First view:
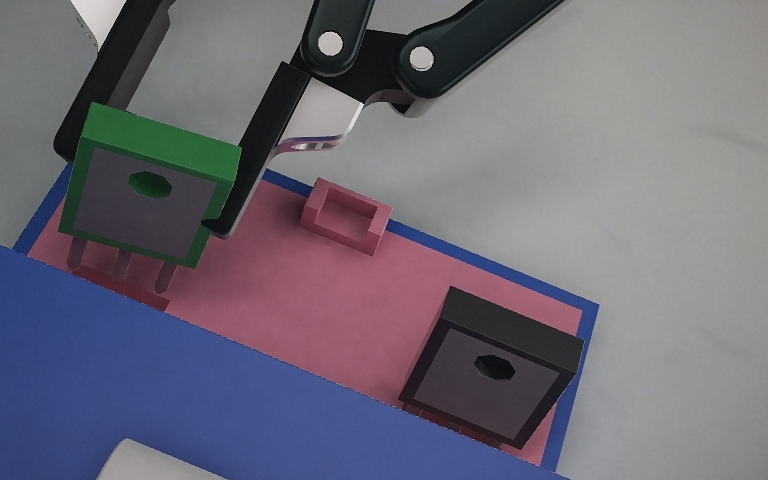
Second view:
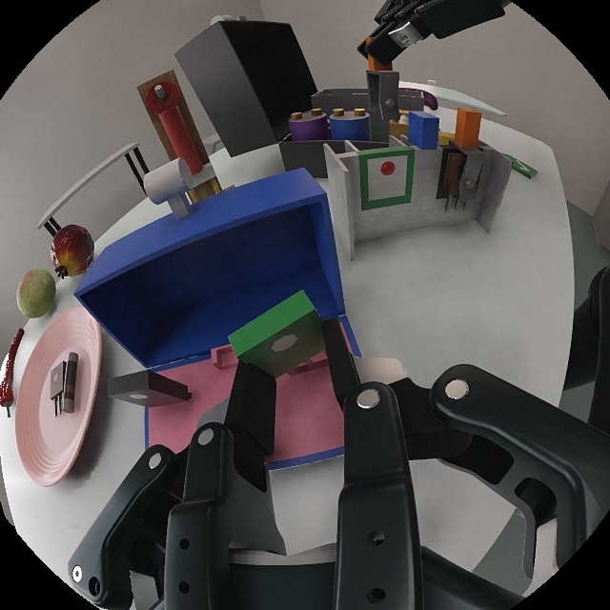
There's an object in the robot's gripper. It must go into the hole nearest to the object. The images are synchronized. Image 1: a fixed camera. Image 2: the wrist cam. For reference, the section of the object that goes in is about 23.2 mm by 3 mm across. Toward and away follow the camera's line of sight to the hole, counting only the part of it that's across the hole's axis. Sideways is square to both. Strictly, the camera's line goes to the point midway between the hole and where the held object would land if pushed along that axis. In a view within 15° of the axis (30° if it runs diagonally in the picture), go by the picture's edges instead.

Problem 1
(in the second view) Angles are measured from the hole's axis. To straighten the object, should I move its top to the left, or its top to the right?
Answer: Top to the right
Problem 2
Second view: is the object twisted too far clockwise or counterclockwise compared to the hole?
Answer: counterclockwise
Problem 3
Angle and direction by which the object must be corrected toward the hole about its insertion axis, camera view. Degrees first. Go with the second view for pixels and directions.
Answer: 13° clockwise
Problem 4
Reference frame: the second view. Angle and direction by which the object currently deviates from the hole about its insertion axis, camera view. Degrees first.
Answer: 13° counterclockwise
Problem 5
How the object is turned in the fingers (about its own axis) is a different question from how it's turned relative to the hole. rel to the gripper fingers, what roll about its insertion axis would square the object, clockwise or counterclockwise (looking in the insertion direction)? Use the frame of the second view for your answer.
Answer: clockwise
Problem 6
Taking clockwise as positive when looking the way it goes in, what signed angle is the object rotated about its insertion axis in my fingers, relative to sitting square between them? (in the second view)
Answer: -14°
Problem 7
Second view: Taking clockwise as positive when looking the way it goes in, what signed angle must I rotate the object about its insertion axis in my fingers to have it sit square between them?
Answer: 14°
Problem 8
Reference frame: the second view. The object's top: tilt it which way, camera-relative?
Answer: Away from the camera.
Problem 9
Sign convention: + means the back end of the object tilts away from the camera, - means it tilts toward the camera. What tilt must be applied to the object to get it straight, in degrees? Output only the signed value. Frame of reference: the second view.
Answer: +4
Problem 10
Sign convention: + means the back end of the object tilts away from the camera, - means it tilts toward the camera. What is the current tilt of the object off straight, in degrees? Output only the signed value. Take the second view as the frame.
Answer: -4
